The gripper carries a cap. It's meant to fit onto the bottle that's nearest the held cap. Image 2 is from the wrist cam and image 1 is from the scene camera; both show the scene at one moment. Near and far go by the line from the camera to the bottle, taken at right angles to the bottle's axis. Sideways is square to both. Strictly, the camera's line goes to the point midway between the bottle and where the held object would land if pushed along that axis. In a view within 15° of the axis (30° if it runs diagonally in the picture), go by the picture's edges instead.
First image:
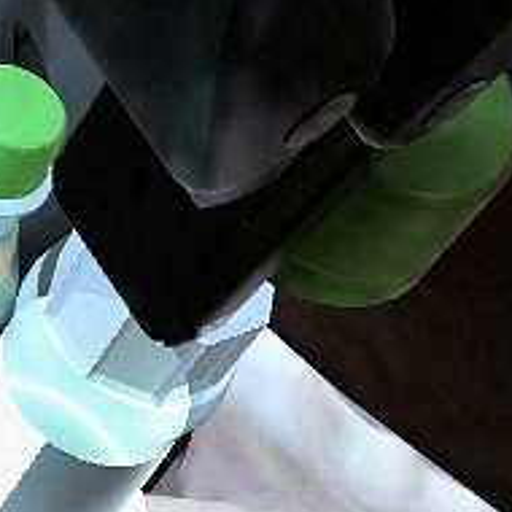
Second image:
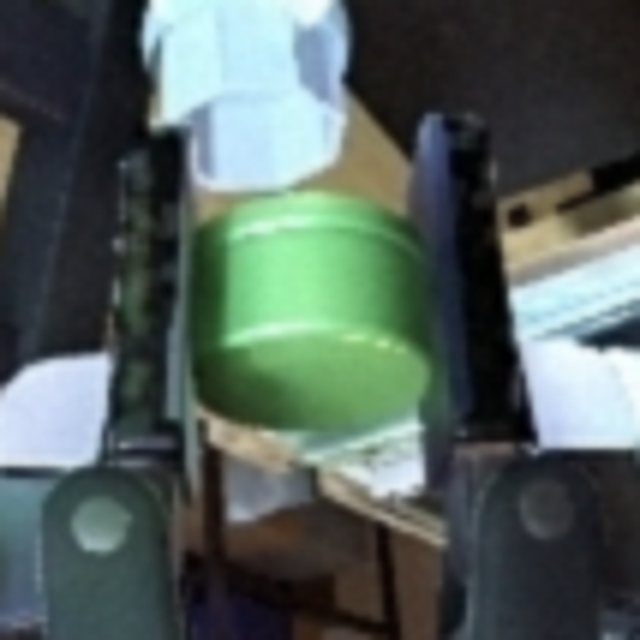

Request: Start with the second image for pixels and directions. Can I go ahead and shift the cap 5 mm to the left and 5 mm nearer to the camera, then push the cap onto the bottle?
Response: No. Tilt the cap's back end 3.3° to the right, pivoting on its leading end. Then make that move, and slide it straight on.
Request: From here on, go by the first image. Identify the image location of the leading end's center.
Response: [310, 188]
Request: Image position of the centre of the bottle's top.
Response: [184, 253]
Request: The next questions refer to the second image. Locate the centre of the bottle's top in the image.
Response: [252, 139]
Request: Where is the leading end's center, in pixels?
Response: [306, 259]
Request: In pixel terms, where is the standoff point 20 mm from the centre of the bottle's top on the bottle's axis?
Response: [263, 290]
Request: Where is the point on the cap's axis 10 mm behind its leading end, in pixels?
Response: [308, 338]
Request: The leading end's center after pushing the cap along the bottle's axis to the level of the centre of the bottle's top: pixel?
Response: [296, 159]
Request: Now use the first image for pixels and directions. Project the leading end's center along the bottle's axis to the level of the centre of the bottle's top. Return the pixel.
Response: [244, 272]
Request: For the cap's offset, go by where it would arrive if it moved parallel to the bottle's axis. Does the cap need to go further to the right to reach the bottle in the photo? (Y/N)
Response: N
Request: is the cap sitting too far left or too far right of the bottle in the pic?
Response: too far right
